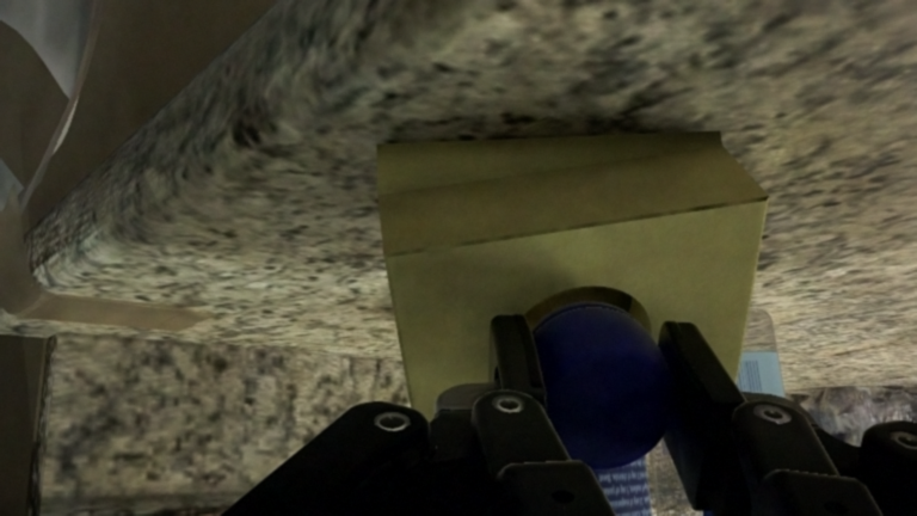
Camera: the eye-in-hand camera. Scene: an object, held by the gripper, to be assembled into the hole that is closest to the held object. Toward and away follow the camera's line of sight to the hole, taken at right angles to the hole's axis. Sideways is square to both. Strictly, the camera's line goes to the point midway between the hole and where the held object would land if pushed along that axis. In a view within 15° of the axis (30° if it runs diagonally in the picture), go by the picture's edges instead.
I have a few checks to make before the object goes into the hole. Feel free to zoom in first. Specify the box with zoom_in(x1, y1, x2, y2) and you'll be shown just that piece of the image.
zoom_in(480, 220, 760, 500)
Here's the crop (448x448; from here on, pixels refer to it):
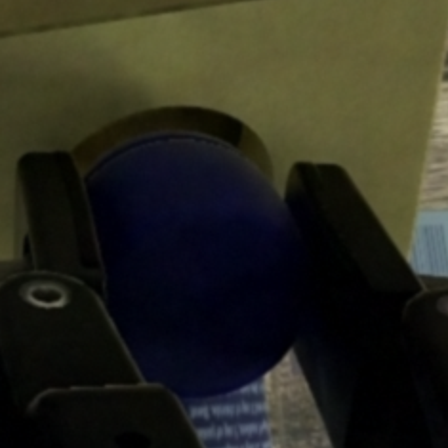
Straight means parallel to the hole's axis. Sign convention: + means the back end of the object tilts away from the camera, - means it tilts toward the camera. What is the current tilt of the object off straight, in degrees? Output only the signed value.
-18.1
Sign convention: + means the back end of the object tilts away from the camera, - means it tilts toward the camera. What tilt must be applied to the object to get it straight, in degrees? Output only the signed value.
+18.1
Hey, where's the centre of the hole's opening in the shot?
(157, 201)
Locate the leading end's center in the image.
(165, 224)
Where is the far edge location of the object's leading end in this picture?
(199, 309)
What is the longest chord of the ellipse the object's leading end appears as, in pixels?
211 px
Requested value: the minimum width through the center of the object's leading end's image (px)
188 px
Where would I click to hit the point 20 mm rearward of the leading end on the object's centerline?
(193, 293)
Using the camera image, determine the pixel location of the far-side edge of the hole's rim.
(187, 277)
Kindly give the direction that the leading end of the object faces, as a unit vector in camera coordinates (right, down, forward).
[-0.02, -0.31, 0.95]
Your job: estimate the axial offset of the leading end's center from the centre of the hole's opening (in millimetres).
5.0 mm
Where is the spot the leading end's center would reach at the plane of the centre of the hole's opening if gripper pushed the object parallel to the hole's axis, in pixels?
(156, 200)
